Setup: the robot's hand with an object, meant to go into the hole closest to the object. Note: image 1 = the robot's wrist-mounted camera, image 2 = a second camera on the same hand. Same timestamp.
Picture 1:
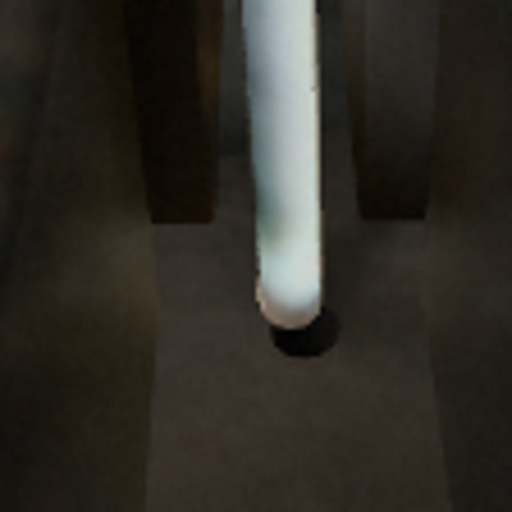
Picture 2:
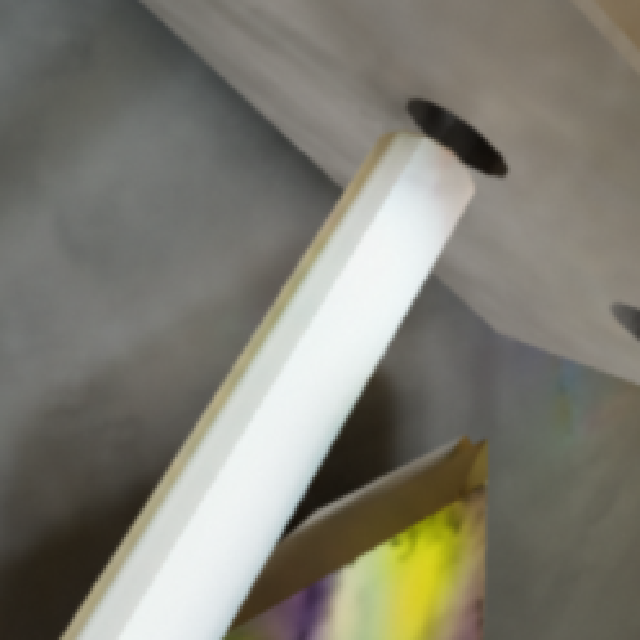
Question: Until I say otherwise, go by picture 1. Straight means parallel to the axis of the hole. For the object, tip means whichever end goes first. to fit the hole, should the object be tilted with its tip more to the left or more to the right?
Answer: right
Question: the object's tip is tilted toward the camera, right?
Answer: no
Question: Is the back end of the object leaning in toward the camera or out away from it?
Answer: toward
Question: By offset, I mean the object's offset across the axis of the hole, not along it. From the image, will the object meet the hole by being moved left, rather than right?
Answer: No
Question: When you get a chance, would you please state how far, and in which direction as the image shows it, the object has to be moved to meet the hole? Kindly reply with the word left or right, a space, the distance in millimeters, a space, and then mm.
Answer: right 1.3 mm
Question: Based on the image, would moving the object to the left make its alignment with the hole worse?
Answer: Yes
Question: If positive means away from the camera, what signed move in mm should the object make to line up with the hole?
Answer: -2.9 mm
